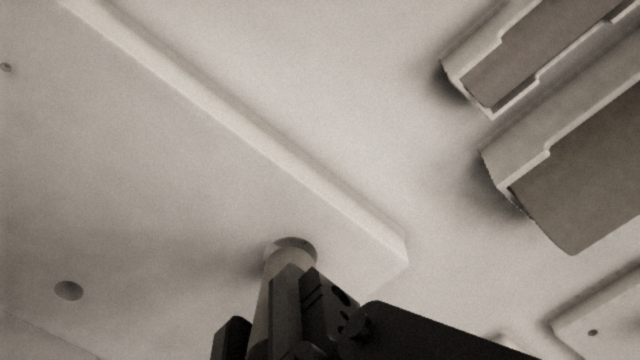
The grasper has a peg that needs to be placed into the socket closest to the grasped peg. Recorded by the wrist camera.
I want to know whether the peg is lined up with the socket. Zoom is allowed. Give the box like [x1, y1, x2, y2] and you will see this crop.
[250, 210, 350, 310]
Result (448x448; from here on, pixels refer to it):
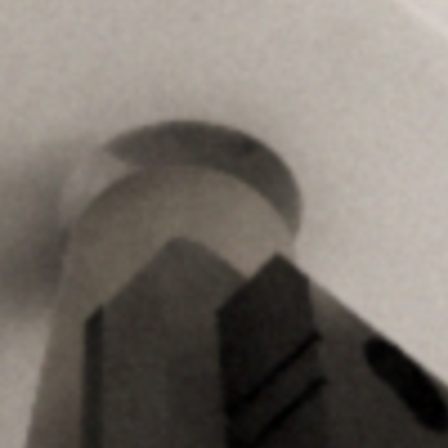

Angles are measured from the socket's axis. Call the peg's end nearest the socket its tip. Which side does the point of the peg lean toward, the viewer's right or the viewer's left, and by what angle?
The viewer's right, 4°

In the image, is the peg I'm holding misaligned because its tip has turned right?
Yes

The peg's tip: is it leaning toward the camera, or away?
away

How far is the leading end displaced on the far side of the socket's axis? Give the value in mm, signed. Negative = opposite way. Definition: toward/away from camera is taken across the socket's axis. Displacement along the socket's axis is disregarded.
0

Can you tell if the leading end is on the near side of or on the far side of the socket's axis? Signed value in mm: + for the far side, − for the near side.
0

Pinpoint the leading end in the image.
(181, 266)

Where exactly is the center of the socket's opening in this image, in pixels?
(181, 213)

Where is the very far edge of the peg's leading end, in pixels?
(180, 369)

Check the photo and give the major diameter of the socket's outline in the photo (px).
238 px

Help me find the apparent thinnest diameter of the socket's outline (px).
175 px

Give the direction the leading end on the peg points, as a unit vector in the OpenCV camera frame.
[0.02, -0.34, 0.94]

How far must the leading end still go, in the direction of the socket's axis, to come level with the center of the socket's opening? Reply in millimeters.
5 mm

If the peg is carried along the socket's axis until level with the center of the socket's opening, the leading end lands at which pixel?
(181, 216)

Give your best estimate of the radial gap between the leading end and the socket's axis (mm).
0 mm

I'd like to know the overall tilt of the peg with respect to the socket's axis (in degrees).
16°
